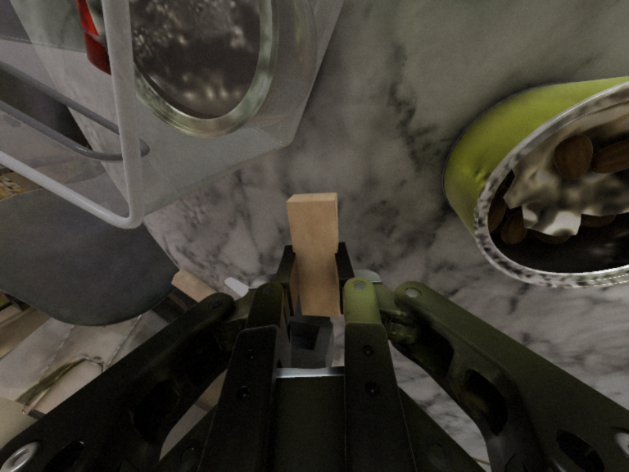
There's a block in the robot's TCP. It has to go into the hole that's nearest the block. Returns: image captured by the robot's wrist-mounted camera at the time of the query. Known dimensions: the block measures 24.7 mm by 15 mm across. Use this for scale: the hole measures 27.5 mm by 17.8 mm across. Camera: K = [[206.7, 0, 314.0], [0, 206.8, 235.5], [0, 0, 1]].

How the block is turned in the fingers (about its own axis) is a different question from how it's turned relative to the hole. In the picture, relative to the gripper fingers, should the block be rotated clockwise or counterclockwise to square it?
It should be rotated counterclockwise.
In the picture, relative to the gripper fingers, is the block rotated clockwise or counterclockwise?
It's rotated clockwise.
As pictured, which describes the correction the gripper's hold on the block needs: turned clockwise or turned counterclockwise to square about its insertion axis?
It needs to be turned counterclockwise.
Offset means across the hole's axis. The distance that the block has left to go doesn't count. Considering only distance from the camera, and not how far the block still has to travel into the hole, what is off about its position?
It is too far from the camera
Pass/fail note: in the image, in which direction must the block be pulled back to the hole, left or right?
Left
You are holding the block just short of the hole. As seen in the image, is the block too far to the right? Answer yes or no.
Yes
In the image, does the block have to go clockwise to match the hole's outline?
Yes.
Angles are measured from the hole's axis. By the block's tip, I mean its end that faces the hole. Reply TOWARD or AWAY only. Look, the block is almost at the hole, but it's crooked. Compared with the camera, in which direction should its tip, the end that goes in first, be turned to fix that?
AWAY
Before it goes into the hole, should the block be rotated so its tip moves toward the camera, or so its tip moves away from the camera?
It should be rotated so its tip moves away from the camera.
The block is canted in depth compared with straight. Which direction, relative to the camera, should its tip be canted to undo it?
Away from the camera
